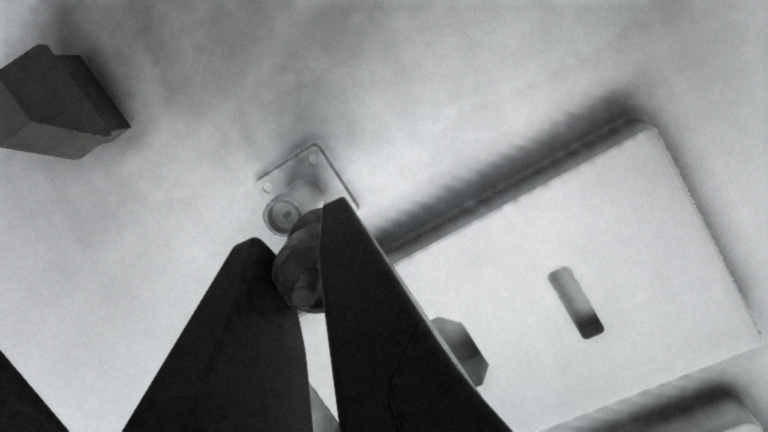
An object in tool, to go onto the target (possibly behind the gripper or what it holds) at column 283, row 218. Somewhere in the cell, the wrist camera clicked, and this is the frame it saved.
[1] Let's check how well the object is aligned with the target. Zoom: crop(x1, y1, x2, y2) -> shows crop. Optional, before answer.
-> crop(210, 90, 460, 340)
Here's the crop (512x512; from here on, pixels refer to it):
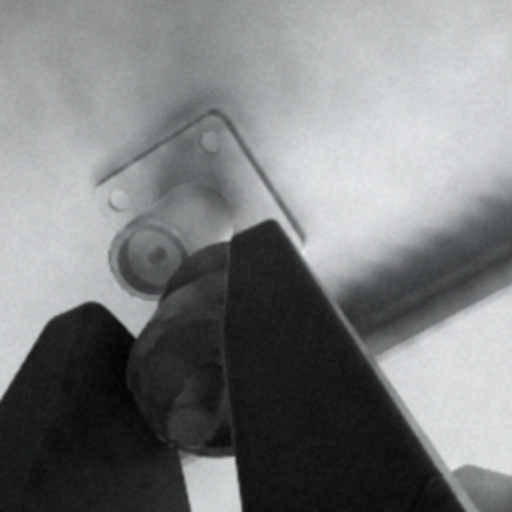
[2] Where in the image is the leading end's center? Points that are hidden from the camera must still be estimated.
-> (242, 314)
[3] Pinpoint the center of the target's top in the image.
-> (149, 263)
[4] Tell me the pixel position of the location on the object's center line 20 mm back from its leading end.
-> (196, 413)
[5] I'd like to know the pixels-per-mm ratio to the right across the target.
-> 10.3
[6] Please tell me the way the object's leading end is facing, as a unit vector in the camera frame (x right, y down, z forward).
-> [0.07, -0.31, 0.95]
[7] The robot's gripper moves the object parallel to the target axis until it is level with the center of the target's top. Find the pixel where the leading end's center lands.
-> (246, 308)
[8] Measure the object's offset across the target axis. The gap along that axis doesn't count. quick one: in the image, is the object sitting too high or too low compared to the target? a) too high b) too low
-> b
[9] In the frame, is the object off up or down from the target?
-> down
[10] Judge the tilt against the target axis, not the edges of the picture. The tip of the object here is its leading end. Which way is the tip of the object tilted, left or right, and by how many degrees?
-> Left, 4.7 degrees
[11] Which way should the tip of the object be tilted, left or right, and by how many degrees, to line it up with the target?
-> Right, 4.7 degrees
